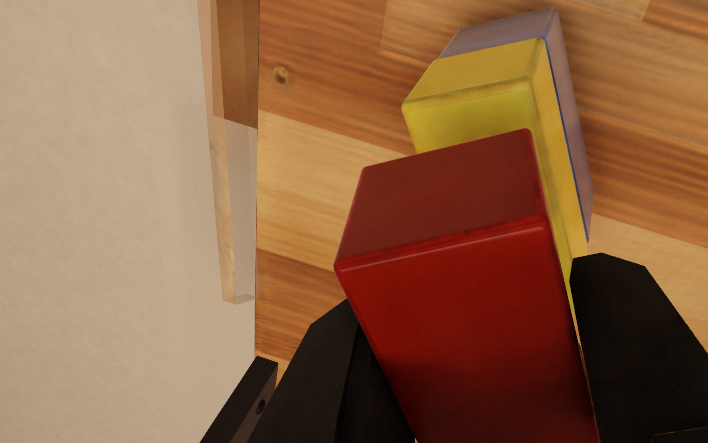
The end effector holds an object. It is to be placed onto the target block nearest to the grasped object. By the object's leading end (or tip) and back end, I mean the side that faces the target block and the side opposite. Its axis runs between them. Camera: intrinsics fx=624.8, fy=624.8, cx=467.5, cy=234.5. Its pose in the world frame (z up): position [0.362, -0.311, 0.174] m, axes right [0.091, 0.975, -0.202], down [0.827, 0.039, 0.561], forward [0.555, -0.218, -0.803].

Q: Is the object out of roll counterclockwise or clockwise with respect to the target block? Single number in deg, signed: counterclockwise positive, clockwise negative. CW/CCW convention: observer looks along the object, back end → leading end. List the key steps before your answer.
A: Across its leading end, its midline runs from (413, 295) to (562, 265)
Matched to the target block, that would run from (413, 296) to (561, 264)
So it's rolled about 1° clockwise
=> -1

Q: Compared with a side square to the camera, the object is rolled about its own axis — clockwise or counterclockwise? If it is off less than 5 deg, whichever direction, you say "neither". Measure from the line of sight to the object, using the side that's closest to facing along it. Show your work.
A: Across its leading end, its midline runs from (413, 295) to (562, 265)
Square to the camera, that would run from (410, 283) to (563, 277)
So it's rolled about 12° counterclockwise
=> counterclockwise

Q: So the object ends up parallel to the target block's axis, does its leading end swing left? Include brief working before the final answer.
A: Leading end at (486, 280)
20 mm back along its center line: (489, 355)
If it were straight, that would be at (465, 354)
The difference has a component of 23.2 px right
At about 5.98 px/mm, that's 23.2 / 5.98 = 3.9 mm
Its back end leans asin(3.9 / 20) = 11° that way, so its leading end points left
=> no

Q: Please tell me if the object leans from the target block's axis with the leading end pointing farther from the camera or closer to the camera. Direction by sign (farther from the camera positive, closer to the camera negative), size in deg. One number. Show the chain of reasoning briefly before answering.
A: If it were straight, the object would be seen about 40° from end-on
It's seen about 38° from end-on
Its back end leans 40 - 38 = 2° closer to the camera, so its leading end points farther from the camera
=> 2

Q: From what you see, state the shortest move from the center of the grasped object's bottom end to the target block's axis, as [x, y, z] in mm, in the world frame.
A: [0.1, -1.6, 0.0]

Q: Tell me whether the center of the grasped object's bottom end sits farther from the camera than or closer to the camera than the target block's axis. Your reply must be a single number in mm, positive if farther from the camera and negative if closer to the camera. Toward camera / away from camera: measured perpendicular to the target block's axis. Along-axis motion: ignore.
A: -0.5

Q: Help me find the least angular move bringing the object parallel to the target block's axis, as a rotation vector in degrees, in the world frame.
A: [12, 0, 0]
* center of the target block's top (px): (497, 217)
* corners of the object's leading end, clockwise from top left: (359, 164), (530, 123), (586, 372), (454, 396)
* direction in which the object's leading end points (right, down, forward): [0.00, -0.56, 0.83]
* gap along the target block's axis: 22.7 mm
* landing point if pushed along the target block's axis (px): (504, 217)
